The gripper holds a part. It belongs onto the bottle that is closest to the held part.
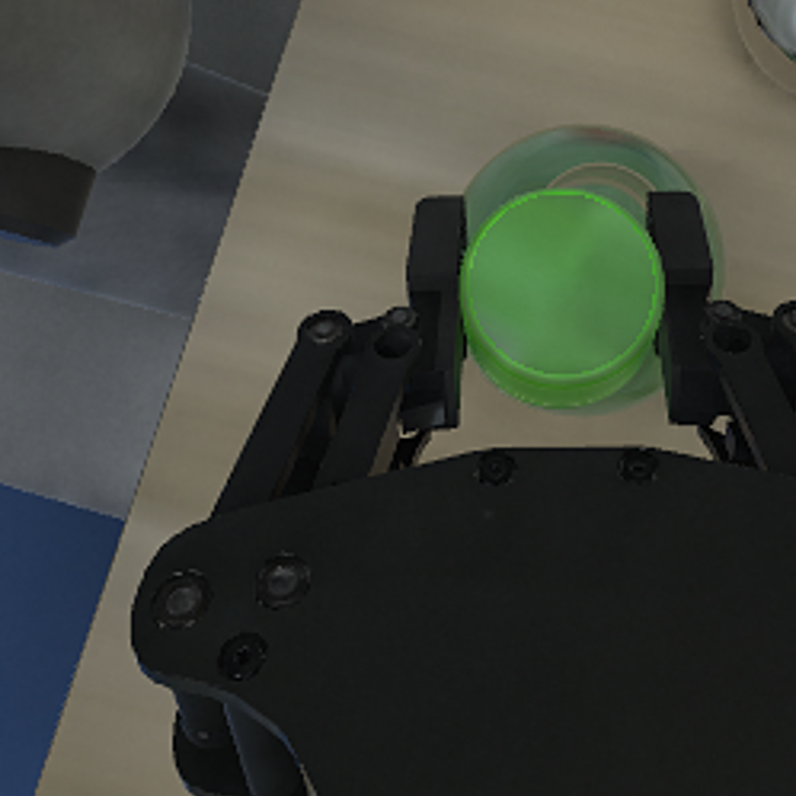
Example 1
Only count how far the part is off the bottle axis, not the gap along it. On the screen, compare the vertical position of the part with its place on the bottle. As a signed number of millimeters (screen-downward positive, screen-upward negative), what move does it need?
-15 mm

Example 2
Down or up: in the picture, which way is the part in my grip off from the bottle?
down

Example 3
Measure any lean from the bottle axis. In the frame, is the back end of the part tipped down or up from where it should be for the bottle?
up
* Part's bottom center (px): (559, 310)
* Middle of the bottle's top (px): (601, 231)
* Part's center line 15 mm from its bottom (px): (558, 284)
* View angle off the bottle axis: 9.3°
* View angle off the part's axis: 14.0°
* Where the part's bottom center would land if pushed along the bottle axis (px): (557, 318)
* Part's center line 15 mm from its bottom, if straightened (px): (560, 301)
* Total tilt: 9.3°
